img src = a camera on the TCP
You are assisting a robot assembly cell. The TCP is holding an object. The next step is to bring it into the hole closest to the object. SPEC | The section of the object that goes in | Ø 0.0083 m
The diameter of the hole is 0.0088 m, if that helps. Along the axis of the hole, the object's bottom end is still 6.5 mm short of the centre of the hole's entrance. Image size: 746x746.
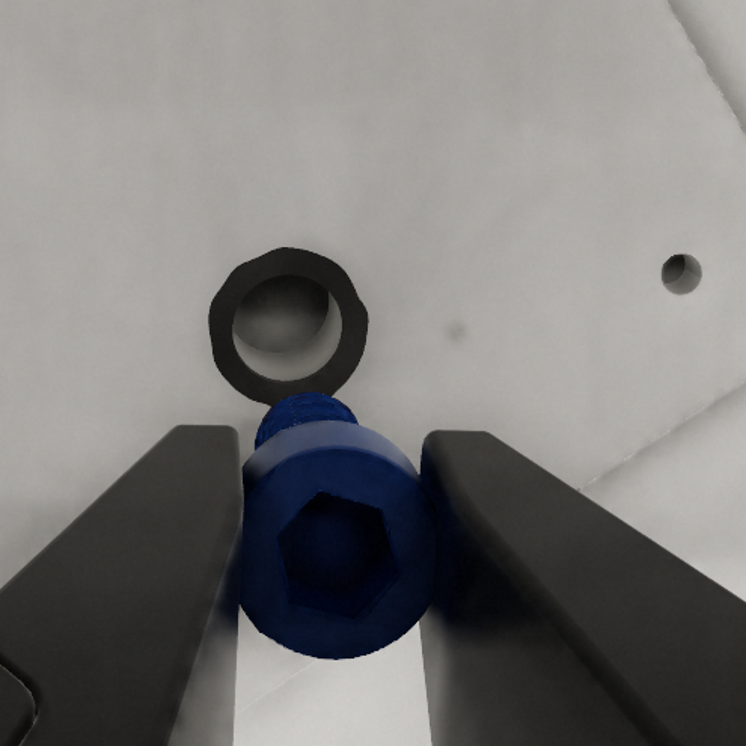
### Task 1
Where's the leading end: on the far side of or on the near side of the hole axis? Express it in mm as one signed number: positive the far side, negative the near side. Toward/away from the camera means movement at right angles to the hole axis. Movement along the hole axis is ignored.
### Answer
7.2
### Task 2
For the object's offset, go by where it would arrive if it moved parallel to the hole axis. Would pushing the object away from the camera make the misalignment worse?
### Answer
Yes
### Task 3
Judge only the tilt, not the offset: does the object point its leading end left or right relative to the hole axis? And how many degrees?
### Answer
Right, 1 deg
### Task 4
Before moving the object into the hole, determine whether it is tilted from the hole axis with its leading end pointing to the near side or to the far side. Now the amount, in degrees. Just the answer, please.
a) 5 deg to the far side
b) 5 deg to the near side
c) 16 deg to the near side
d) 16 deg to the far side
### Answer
a
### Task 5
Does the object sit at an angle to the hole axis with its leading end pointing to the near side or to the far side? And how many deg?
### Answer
Far side, 5 deg
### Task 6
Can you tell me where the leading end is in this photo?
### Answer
[308, 444]
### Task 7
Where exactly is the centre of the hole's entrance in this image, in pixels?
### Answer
[288, 329]
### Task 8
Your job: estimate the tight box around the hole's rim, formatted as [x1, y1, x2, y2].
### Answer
[232, 275, 343, 384]
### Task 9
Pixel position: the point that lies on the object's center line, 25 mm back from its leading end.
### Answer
[335, 536]
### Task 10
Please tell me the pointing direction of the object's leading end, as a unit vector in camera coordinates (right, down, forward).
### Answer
[-0.06, -0.03, 1.00]
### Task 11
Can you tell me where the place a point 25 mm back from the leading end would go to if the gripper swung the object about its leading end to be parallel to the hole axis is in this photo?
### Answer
[350, 567]
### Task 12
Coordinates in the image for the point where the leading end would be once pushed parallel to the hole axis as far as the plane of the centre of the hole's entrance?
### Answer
[300, 419]
